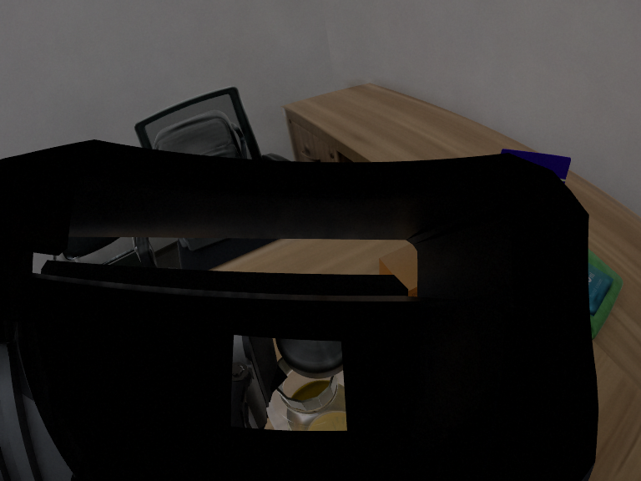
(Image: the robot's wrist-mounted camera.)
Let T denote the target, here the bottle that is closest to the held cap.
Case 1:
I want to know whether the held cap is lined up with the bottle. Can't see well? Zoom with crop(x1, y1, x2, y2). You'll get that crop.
crop(230, 270, 420, 460)
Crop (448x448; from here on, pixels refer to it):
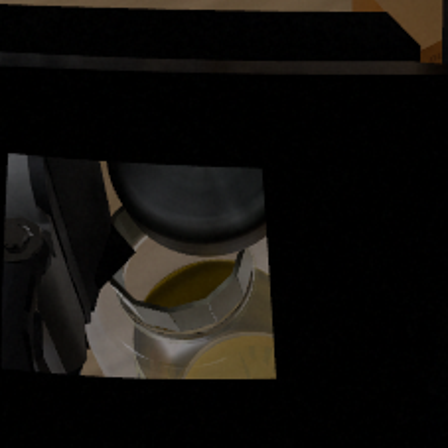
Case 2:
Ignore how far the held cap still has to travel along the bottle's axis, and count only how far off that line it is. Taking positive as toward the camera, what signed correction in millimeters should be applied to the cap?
+7 mm
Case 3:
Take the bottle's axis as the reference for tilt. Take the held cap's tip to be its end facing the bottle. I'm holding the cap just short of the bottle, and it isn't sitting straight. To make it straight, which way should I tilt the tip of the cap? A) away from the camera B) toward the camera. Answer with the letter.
B
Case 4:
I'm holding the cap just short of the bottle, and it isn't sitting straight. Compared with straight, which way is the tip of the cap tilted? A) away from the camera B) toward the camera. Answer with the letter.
A
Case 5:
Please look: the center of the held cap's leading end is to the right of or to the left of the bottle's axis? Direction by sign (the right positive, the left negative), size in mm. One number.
14
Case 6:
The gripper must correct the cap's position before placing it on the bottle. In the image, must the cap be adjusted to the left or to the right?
To the left
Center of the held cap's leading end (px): [207, 169]
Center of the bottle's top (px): [172, 244]
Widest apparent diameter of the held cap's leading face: 182 px
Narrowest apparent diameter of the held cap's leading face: 170 px
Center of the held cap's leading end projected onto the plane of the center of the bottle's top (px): [217, 201]
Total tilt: 13°
